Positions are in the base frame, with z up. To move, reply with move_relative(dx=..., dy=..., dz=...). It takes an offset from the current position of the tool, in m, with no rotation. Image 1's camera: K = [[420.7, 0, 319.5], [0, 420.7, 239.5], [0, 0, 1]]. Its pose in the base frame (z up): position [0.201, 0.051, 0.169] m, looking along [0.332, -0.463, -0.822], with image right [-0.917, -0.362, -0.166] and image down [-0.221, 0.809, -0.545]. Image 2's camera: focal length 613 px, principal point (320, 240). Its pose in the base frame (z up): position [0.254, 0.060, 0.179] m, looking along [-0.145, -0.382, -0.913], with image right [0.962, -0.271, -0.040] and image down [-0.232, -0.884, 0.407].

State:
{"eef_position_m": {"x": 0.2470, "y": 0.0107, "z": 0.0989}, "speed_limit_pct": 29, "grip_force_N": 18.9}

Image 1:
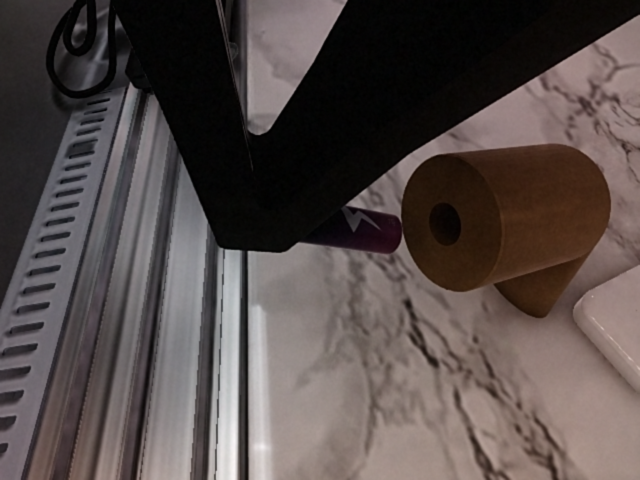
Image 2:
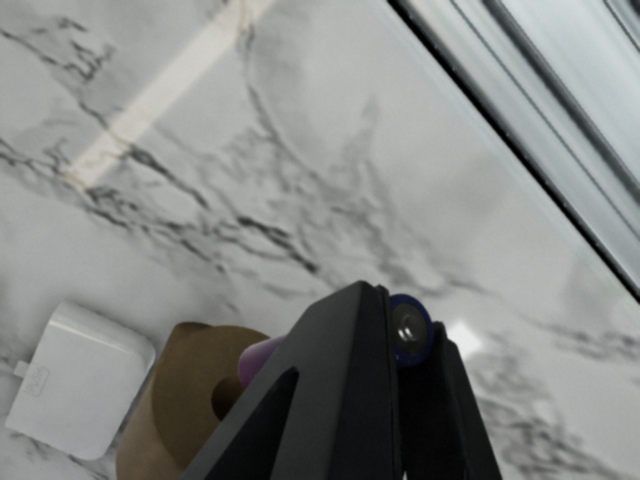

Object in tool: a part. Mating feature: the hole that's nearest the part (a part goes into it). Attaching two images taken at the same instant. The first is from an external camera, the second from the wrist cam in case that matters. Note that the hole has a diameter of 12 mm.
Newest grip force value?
18.9 N
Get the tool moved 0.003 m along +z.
move_relative(dx=0.0000, dy=0.0000, dz=0.0030)
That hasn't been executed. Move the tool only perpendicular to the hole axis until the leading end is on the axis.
move_relative(dx=0.0014, dy=-0.0004, dz=-0.0014)
